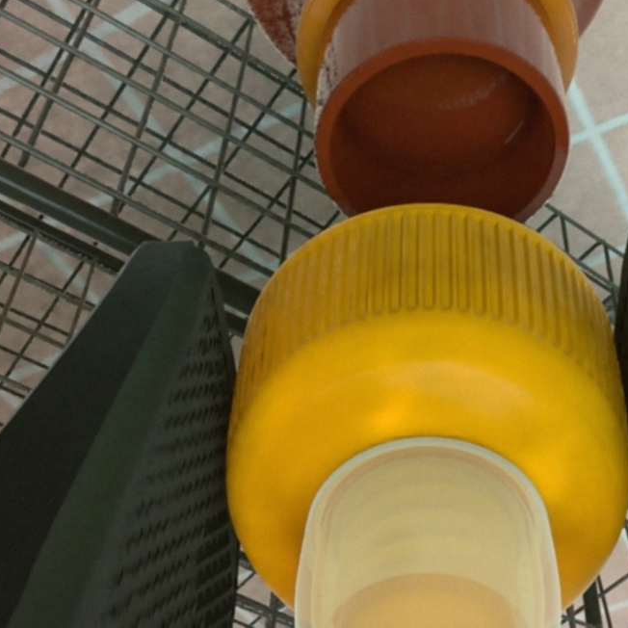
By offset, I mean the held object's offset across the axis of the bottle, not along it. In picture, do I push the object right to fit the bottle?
Yes

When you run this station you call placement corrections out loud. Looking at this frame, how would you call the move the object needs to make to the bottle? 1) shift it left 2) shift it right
2

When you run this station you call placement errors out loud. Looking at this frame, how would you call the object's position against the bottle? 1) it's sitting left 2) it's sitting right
1

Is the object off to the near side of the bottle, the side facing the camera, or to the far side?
far

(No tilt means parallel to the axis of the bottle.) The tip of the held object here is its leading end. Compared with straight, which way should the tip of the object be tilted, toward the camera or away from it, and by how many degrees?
Toward the camera, 14°

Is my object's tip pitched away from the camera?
Yes.
